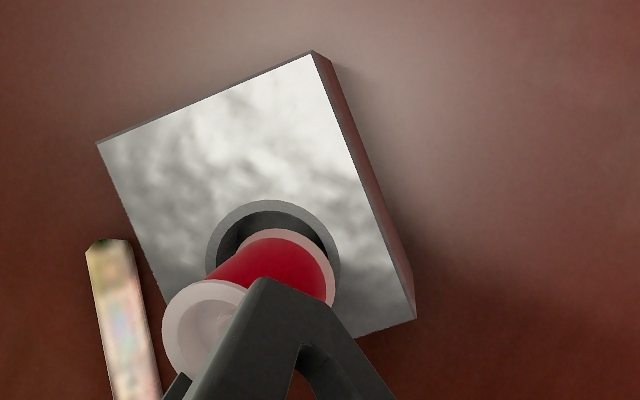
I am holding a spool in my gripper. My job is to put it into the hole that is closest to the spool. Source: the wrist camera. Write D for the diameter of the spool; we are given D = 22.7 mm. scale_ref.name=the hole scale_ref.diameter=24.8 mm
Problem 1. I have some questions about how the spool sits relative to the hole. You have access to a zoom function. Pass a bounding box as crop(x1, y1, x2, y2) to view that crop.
crop(150, 120, 420, 390)
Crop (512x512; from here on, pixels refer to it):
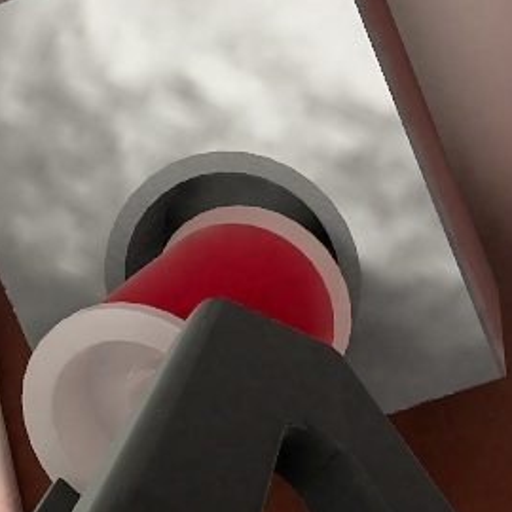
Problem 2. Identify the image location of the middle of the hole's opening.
(231, 279)
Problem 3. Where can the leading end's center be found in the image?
(253, 302)
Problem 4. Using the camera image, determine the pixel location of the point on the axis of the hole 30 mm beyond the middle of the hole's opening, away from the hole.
(160, 375)
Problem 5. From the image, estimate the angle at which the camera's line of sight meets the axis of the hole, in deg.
20
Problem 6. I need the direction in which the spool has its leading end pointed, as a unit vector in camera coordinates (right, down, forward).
[0.32, -0.28, 0.91]
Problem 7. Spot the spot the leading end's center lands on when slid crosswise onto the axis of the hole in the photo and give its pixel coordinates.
(221, 292)
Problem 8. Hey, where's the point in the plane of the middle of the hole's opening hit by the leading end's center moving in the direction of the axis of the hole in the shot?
(261, 289)
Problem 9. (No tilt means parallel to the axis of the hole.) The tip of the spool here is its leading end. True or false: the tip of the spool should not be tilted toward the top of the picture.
True
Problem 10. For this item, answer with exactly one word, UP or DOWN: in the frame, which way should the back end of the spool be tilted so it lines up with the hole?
UP
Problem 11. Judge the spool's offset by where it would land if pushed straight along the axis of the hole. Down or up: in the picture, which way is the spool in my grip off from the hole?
down
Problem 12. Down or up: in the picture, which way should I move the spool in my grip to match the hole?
up
